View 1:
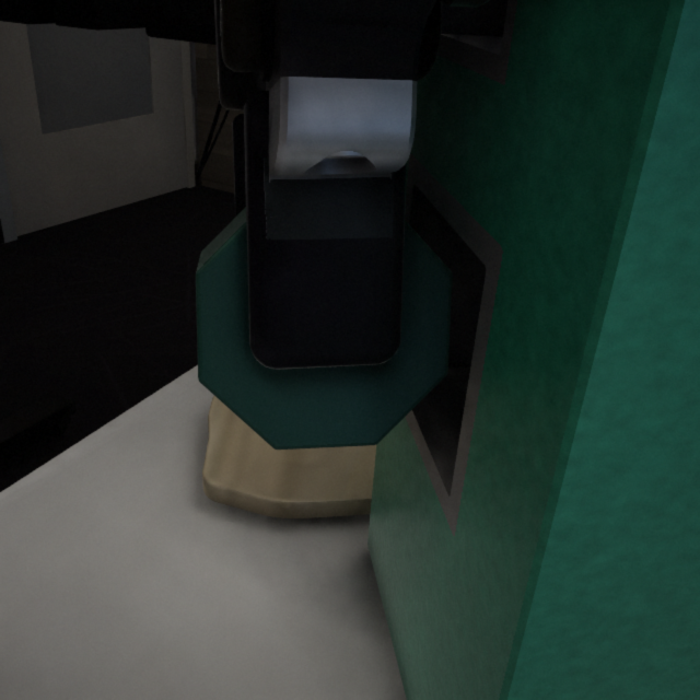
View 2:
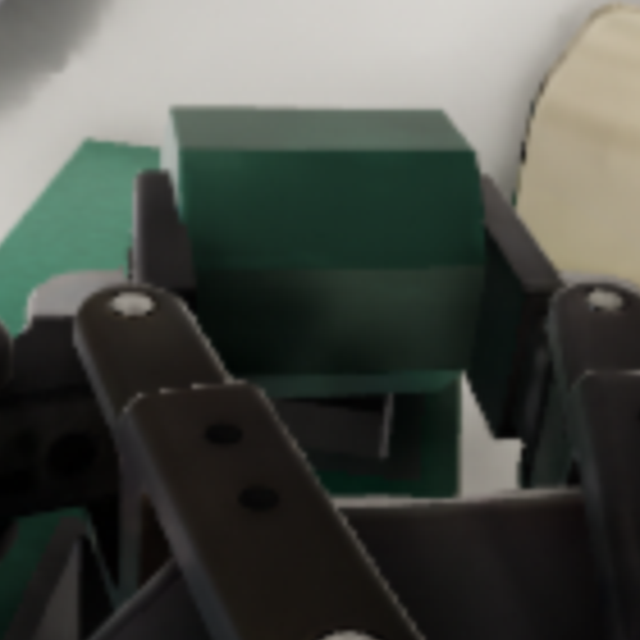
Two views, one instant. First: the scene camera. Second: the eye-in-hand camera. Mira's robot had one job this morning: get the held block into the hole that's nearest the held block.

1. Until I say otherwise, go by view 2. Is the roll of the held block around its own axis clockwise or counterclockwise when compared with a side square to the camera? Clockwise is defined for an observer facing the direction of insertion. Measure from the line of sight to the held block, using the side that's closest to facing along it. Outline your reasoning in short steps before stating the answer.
Across its leading end, its midline runs from [162, 369] to [426, 363]
Square to the camera, that would run from [164, 353] to [430, 379]
So it's rolled about 13° counterclockwise
Answer: counterclockwise
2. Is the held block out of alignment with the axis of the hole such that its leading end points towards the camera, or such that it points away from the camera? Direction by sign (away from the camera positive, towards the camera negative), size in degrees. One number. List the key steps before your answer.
If it were straight, the held block would be seen about 58° from end-on
It's seen about 58° from end-on
Its tail end leans 58 - 58 = 0°
Answer: 0
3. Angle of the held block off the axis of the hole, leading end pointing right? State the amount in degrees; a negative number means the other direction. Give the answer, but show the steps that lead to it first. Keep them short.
Leading end at [297, 367]
30 mm back along its center line: [315, 183]
If it were straight, that would be at [318, 182]
The difference has a component of 2.7 px left
At about 7.26 px/mm, that's 2.7 / 7.26 = 0.4 mm
Its tail end leans asin(0.4 / 30) = 1° that way, so its leading end points right
Answer: 1
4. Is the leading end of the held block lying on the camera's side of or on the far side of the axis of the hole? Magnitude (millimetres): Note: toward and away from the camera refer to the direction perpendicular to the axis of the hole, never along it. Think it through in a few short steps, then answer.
View 2: leading end at [297, 367], hole at [256, 362]
View 1: leading end at [416, 305], hole at [430, 329]
Let g be the gap along the axis, d the offset away from view 2's camera, and s the offset to the right in view 2
s ≈ 6.1 mm
In view 2 it looks -0.2 mm out along the axis: 0.85 g + 0.52 d - 0.01 s = -0.2
In view 1 it looks -4.4 mm across the axis (down is positive): 0.92 d - 0.39 s = -4.4
Solving: g = 1.2 mm, d = -2.2 mm
Answer: 2.2 mm to the camera's side
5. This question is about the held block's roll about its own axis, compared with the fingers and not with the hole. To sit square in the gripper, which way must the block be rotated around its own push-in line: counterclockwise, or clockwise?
It must be rotated clockwise, by 2 degrees.
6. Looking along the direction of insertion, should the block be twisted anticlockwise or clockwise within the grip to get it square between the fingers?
clockwise
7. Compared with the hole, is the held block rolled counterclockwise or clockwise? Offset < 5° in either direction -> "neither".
counterclockwise
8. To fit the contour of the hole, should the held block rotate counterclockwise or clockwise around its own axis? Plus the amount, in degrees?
17° clockwise
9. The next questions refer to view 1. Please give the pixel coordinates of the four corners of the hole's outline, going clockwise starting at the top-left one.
[413, 182], [486, 267], [449, 498], [394, 368]
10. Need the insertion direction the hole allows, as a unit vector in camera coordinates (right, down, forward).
[0.99, -0.03, 0.17]
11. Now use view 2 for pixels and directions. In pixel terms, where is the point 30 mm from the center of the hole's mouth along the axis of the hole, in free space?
[274, 180]
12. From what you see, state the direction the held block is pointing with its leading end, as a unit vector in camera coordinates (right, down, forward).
[-0.05, 0.95, 0.32]
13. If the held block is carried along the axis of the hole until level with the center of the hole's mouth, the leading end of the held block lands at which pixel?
[296, 373]
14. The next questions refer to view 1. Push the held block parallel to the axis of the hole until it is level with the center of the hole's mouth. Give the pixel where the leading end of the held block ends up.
[422, 305]
